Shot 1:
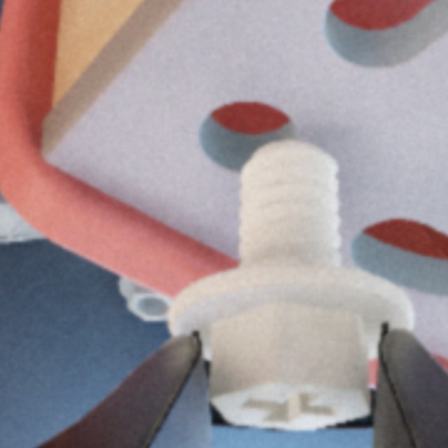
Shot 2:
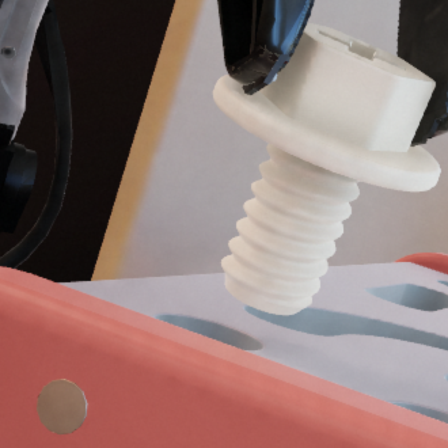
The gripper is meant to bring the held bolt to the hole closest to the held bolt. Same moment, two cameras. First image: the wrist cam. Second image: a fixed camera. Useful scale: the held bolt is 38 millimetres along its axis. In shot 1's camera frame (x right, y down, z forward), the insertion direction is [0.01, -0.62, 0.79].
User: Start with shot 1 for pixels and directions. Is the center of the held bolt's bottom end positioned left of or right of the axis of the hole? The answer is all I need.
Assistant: Right

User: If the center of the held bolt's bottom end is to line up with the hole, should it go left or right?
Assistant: Left

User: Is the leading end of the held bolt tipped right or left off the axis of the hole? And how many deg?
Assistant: Left, 1°

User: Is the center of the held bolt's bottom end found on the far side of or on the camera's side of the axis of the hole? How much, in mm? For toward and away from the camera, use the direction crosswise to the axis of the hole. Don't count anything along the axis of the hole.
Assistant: Camera's side, 2.1 mm

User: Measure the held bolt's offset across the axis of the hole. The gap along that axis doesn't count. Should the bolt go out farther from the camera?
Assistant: Yes

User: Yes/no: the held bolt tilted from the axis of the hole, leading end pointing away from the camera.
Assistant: No

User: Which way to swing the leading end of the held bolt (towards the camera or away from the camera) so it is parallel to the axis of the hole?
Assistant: Away

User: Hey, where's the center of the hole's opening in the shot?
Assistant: (248, 139)

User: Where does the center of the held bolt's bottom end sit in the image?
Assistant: (291, 160)

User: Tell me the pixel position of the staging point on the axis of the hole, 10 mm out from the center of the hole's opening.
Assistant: (246, 186)

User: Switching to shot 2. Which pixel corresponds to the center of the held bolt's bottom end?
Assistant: (264, 295)

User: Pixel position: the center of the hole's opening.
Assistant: (209, 331)

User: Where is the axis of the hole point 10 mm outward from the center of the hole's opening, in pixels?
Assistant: (230, 264)

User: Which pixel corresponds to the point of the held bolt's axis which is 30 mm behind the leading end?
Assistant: (341, 106)

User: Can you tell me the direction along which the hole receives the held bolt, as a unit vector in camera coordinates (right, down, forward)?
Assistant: [-0.31, 0.95, 0.06]

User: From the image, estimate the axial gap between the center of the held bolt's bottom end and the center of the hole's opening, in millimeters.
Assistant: 6.5 mm

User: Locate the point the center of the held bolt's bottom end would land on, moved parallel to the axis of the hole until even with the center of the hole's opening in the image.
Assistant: (251, 338)

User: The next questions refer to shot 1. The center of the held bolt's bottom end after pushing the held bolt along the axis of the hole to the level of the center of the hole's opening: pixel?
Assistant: (292, 130)

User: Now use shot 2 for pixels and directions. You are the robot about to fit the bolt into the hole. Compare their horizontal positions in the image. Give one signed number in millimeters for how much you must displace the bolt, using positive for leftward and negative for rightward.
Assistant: +5.8 mm

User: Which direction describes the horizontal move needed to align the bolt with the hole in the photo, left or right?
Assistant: Left
